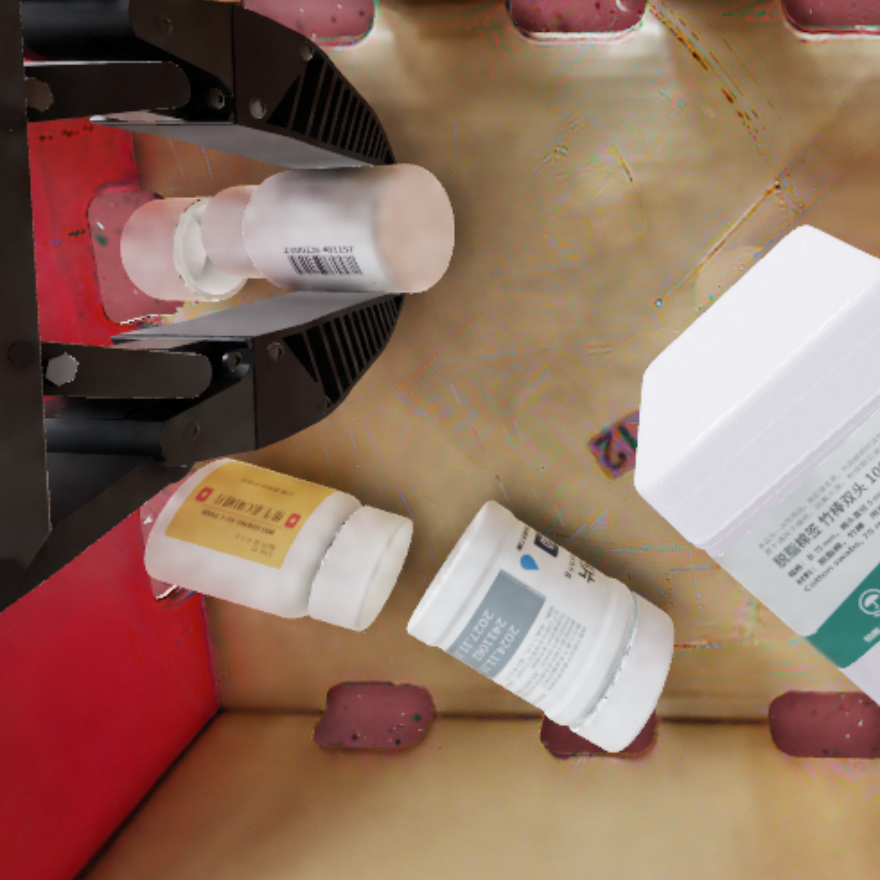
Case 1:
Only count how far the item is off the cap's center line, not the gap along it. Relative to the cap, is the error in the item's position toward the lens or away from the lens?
Toward the lens
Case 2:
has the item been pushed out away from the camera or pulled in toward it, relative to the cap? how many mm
pulled in toward the camera, 3.0 mm
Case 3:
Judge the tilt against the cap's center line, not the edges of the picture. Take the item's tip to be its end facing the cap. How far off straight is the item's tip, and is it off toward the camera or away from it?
11.6°, away from the camera
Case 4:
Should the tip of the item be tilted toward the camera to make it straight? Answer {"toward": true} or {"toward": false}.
{"toward": true}
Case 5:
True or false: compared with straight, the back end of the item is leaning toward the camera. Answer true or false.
true
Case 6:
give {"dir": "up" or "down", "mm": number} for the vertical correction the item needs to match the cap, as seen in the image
{"dir": "down", "mm": 4.7}
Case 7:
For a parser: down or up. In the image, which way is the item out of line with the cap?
up
